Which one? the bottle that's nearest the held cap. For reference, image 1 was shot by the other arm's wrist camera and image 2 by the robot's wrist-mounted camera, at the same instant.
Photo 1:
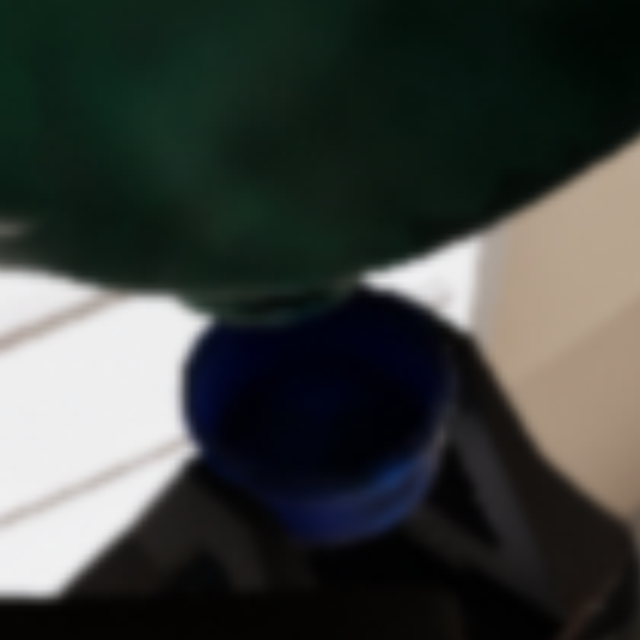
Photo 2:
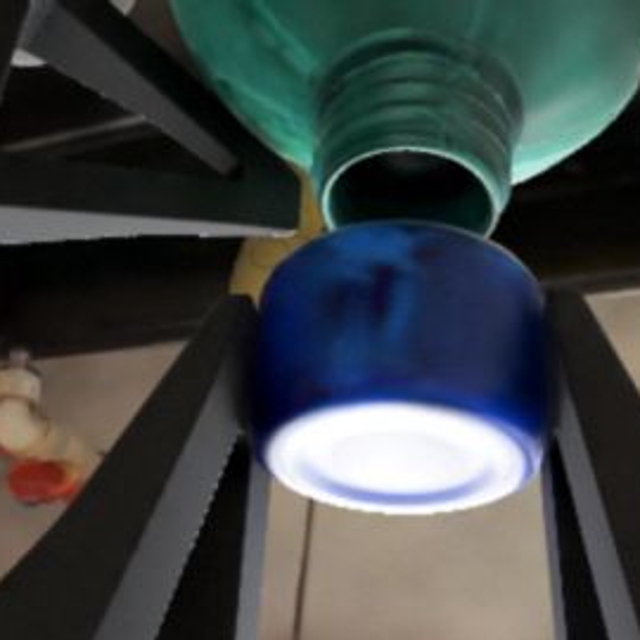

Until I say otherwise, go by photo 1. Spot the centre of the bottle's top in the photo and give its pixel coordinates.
(261, 237)
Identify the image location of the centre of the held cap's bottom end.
(314, 376)
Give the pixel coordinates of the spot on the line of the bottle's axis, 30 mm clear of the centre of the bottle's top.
(271, 376)
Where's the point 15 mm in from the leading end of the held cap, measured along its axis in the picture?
(320, 433)
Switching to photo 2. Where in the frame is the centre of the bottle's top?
(408, 212)
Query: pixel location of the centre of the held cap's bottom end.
(401, 313)
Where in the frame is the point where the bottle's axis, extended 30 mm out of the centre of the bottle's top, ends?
(396, 390)
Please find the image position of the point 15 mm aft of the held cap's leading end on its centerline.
(397, 422)
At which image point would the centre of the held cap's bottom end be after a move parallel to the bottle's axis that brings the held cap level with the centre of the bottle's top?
(410, 176)
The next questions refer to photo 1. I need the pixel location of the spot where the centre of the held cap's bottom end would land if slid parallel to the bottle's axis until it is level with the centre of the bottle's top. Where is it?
(311, 266)
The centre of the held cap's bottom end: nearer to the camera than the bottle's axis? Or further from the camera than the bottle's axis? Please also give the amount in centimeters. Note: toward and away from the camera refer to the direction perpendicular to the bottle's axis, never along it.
0.49 cm nearer
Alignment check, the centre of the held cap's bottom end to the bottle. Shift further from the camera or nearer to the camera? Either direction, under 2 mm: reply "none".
further
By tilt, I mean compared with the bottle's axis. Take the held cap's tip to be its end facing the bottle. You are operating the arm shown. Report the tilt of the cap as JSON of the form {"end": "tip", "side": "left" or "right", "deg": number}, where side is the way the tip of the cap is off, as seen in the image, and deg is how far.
{"end": "tip", "side": "left", "deg": 2.3}
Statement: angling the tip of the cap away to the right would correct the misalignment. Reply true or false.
true
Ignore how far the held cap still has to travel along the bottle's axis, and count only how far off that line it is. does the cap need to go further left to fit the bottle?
yes
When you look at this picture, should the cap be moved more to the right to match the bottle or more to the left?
left
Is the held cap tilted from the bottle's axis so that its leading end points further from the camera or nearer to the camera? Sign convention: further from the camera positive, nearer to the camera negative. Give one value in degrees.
0.4
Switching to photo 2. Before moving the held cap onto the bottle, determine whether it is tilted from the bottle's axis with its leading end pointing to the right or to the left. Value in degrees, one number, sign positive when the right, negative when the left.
-1.3
